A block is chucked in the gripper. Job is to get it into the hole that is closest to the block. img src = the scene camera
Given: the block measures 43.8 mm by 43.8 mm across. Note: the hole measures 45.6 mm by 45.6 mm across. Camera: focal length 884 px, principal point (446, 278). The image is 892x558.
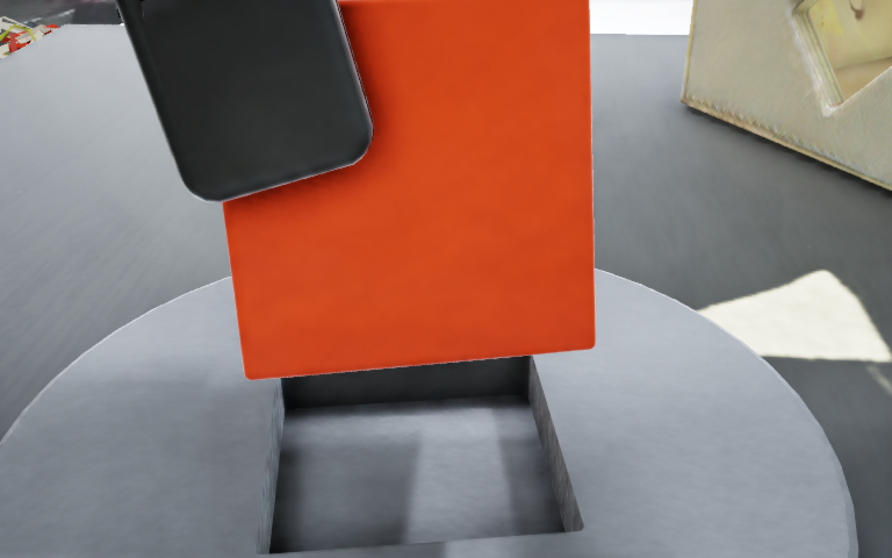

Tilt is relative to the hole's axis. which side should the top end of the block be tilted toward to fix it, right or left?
right
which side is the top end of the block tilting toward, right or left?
left
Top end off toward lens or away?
away
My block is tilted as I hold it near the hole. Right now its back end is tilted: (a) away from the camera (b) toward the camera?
a
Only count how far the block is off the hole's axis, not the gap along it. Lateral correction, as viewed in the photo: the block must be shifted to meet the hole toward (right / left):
Left
